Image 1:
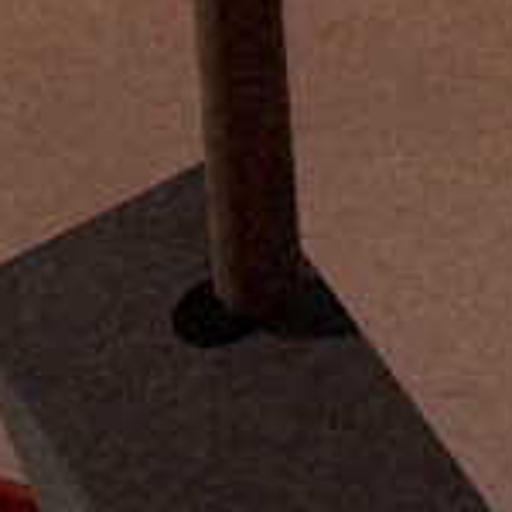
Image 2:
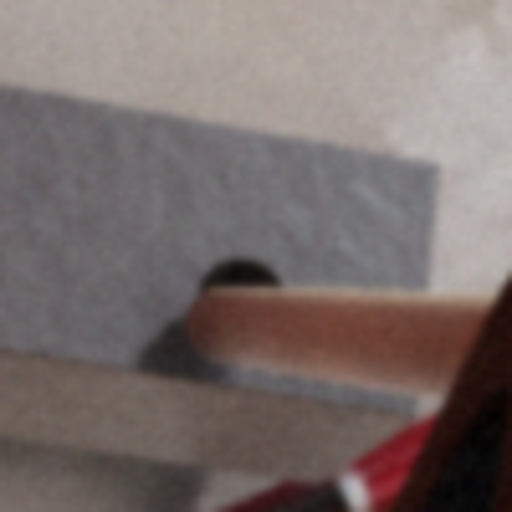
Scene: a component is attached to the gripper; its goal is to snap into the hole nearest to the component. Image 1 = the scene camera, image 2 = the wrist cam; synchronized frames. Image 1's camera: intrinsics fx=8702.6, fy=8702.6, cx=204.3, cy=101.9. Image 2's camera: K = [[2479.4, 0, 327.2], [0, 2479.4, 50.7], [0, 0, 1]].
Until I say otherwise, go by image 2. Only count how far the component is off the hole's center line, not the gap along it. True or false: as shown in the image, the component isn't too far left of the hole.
False
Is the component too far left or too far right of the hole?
left
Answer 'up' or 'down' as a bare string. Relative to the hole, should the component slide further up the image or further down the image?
up
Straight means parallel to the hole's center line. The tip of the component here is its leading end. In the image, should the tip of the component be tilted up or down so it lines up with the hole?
down
